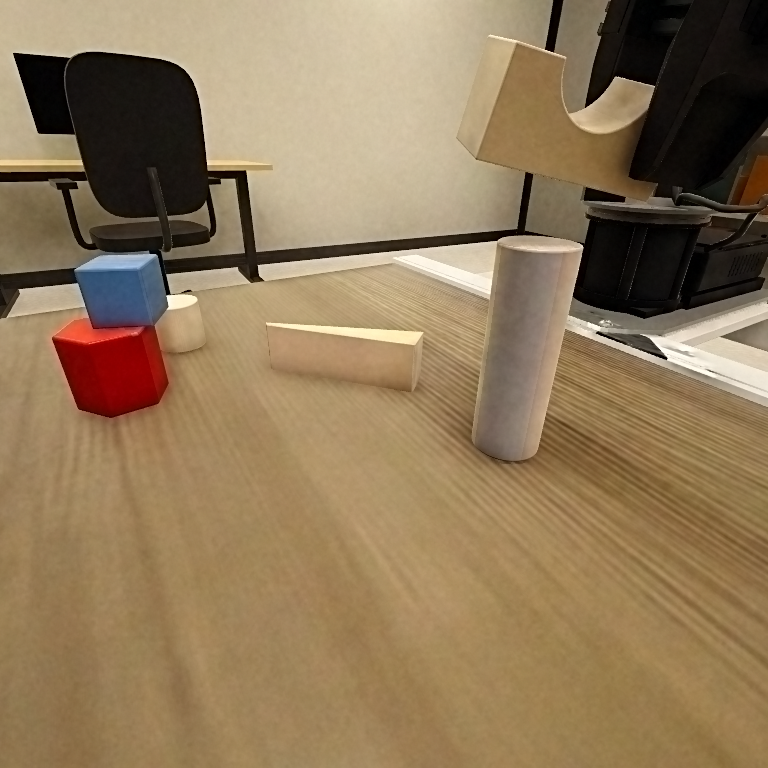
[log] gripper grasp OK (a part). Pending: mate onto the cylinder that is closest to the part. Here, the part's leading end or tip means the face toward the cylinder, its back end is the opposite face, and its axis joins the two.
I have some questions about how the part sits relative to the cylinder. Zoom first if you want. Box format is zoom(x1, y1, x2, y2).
zoom(370, 0, 690, 320)
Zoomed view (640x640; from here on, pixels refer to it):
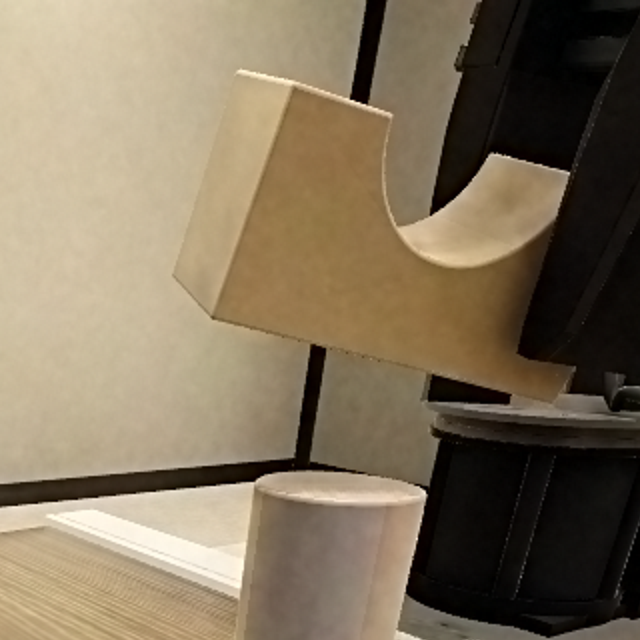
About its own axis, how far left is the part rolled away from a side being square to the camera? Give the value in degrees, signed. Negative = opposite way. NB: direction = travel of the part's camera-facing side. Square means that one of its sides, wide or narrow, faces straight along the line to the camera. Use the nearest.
-27
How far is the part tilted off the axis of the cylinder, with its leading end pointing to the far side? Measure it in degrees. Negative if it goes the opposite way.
+7
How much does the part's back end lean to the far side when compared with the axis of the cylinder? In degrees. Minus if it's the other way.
-7
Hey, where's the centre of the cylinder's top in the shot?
[339, 483]
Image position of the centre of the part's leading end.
[357, 338]
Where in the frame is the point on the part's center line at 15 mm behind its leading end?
[401, 240]
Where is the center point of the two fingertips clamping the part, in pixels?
[530, 344]
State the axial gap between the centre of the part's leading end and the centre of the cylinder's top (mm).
23.3
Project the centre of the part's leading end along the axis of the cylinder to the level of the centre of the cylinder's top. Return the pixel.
[332, 480]
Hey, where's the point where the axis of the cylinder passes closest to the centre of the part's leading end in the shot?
[365, 339]
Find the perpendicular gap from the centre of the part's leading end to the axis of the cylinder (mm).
2.8
